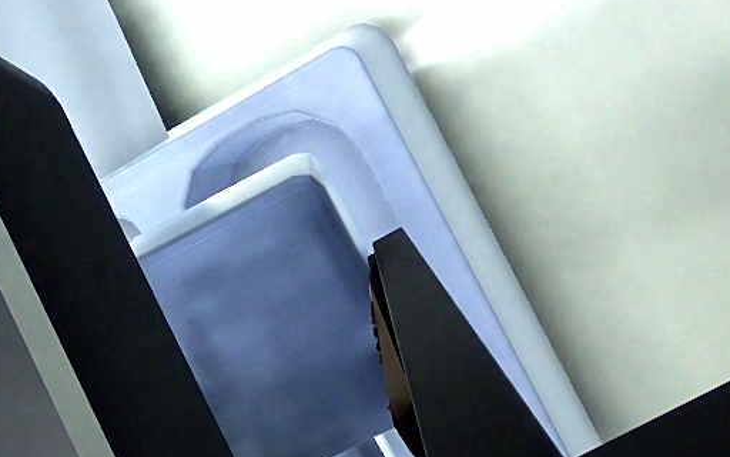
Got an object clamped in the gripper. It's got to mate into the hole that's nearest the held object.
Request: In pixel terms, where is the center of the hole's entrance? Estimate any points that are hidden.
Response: (293, 232)
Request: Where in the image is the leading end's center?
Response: (274, 302)
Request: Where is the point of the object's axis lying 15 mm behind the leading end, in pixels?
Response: (271, 340)
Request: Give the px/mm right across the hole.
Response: 5.1
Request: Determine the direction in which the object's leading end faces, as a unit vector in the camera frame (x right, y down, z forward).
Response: [-0.01, -0.30, 0.95]
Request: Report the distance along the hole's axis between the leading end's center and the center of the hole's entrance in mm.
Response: 68.1 mm
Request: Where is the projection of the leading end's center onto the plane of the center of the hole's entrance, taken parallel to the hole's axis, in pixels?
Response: (358, 201)
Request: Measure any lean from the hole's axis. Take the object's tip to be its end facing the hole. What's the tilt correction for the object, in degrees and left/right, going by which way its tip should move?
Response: 12° right
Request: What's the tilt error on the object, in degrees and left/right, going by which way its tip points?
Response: 12° left
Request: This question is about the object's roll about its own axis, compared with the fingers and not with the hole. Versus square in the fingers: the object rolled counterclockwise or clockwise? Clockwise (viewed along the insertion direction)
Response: clockwise
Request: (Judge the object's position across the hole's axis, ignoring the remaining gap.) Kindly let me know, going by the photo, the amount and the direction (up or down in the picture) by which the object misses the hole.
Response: Up, 6.7 mm
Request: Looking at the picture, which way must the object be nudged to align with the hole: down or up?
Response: Down
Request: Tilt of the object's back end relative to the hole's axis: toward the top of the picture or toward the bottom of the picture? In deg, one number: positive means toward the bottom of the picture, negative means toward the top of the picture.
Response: 0
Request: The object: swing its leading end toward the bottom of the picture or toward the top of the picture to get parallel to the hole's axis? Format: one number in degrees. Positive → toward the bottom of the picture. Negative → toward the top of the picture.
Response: 0
